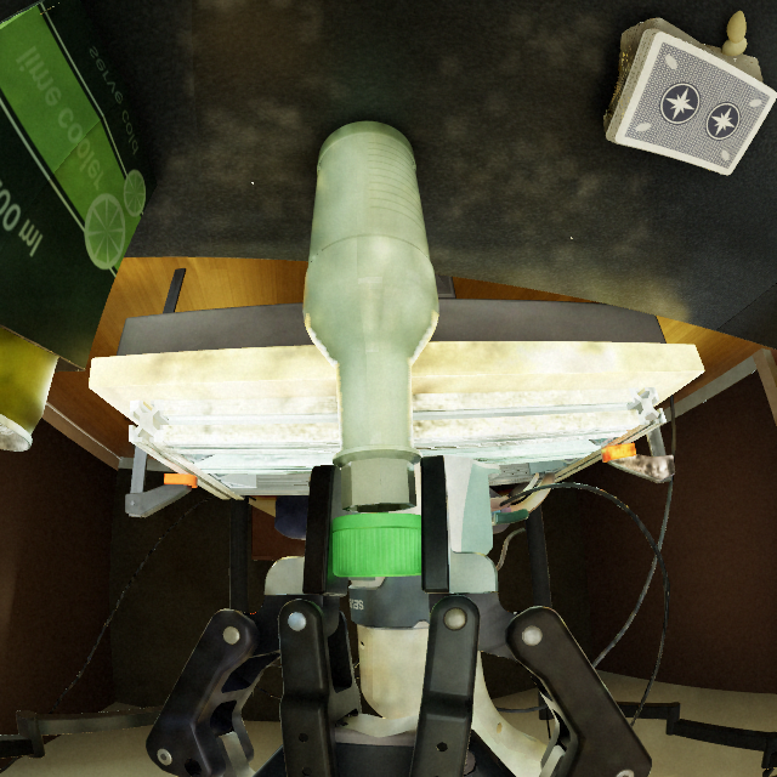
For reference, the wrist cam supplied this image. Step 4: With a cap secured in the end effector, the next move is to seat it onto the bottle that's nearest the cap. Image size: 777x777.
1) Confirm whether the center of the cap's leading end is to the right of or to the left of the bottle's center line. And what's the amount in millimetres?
0.0 mm
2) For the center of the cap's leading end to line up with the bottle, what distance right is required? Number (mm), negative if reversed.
0.0
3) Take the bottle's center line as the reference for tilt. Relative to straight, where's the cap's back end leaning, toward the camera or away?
It's leaning toward the camera.
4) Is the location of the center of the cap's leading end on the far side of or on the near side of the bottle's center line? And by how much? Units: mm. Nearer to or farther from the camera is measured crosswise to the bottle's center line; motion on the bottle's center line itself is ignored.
Unclear from this view: somewhere between 4.0 mm to the near side and 7.0 mm to the far side. I'd look again from closer, or from another side.
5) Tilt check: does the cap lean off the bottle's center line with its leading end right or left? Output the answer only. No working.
right
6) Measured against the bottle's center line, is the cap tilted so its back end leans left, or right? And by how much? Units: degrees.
2 deg left
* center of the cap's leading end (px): [380, 520]
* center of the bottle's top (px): [379, 508]
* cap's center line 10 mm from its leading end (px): [381, 555]
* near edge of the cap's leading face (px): [379, 512]
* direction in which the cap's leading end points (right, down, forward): [-0.03, -0.89, 0.45]
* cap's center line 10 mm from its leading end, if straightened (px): [382, 555]
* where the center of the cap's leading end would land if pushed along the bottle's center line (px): [379, 507]
